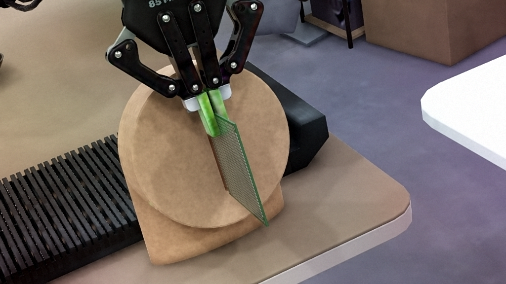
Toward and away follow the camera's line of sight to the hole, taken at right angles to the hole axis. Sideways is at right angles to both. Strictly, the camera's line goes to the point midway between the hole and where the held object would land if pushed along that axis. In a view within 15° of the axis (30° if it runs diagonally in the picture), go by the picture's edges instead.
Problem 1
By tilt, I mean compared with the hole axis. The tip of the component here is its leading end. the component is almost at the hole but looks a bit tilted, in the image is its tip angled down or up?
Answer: its tip is angled up.
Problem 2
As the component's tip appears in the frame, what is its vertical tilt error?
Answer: Tip tilted up
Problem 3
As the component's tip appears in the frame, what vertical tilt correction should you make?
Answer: Tip tilted down
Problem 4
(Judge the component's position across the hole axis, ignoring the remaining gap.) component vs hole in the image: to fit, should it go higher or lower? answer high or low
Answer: high
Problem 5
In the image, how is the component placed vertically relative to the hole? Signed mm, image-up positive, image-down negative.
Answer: -2.4 mm
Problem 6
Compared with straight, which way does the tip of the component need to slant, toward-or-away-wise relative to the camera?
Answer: Toward the camera
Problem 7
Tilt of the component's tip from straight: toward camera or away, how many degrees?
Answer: Away, 7°
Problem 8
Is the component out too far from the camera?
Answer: Yes
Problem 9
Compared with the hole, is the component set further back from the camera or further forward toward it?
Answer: Further back
